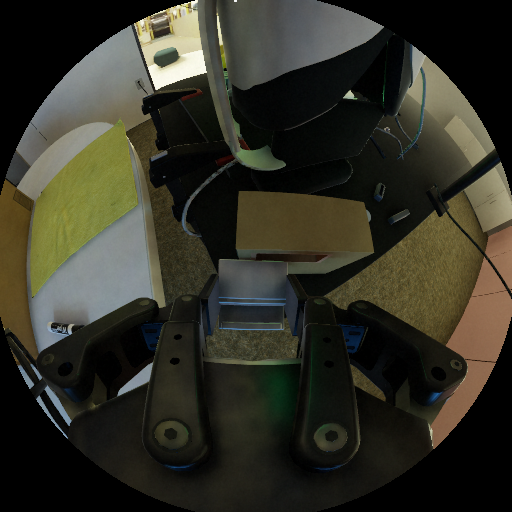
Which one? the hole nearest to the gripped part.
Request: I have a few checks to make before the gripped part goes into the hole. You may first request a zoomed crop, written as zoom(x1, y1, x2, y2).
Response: zoom(150, 190, 390, 430)
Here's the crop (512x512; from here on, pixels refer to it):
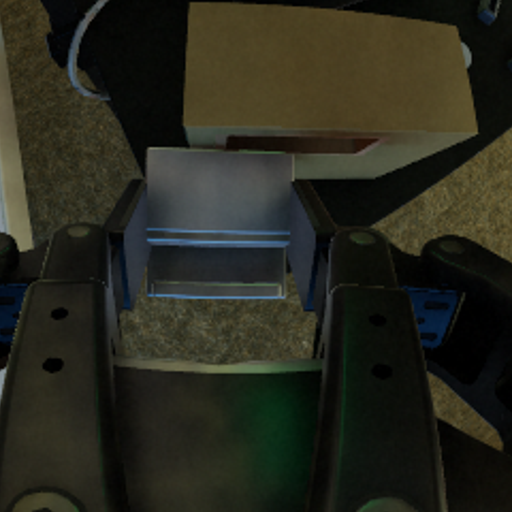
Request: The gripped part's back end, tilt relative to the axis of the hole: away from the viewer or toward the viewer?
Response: Toward
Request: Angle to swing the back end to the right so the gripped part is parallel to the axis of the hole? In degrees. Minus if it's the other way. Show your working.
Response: Leading end at [219, 159]
30 mm back along its center line: [218, 256]
If it were straight, that would be at [218, 257]
The difference has a component of 0.9 px to the right
At about 3.38 px/mm, that's 0.9 / 3.38 = 0.3 mm
Its back end leans asin(0.3 / 30) = 1° that way, so its leading end points to the left
Answer: -1
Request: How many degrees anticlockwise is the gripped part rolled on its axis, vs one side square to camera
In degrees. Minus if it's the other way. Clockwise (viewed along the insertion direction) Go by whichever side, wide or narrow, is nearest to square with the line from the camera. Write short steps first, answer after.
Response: Across its leading end, its midline runs from [150, 156] to [288, 161]
Square to the camera, that would run from [151, 157] to [288, 160]
So it's rolled about 2° clockwise
Answer: -2
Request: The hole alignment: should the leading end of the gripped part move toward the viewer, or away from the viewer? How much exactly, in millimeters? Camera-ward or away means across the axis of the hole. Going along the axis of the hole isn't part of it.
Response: Hard to tell from this view: somewhere between 13.0 mm toward and 2.0 mm toward. A closer look or another angle would help.
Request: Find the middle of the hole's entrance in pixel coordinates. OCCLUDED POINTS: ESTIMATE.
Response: [299, 145]
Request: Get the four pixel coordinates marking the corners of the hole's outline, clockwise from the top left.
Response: [227, 135], [380, 138], [355, 154], [224, 152]
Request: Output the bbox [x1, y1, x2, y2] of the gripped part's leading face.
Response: [146, 145, 295, 170]
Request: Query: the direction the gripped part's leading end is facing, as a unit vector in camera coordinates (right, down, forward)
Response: [0.01, -0.93, 0.38]
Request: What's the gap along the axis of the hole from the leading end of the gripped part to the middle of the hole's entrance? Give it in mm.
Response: 2.9 mm
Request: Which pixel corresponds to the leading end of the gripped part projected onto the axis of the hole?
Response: [299, 155]
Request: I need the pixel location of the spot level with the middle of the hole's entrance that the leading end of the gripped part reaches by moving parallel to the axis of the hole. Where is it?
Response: [219, 150]
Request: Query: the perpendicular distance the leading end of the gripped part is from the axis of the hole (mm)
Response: 24.7
